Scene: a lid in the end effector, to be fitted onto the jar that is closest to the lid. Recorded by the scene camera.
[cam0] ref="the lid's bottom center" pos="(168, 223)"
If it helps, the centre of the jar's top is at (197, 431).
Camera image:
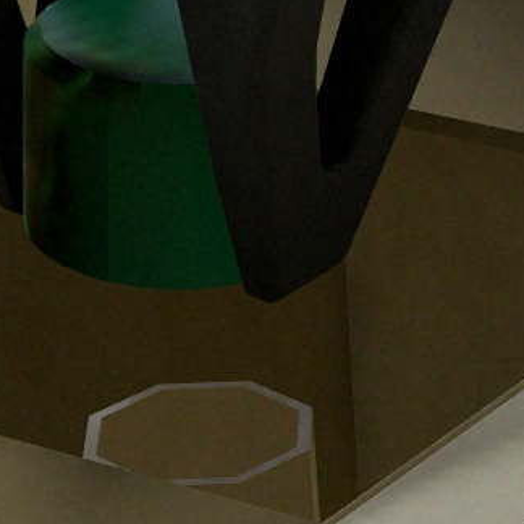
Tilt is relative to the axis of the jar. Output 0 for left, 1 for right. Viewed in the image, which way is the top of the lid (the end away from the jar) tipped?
1
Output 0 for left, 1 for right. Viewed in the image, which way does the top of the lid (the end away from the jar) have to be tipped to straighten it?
0
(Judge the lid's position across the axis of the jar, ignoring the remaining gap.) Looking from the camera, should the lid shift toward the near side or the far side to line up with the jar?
Far side
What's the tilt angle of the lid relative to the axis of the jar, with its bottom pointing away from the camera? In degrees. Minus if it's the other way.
3
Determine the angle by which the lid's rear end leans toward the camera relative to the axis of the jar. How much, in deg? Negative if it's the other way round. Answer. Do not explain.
3
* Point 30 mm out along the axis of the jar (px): (180, 182)
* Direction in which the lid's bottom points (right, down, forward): [0.00, 0.89, 0.45]
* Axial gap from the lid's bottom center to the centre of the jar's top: 25.8 mm
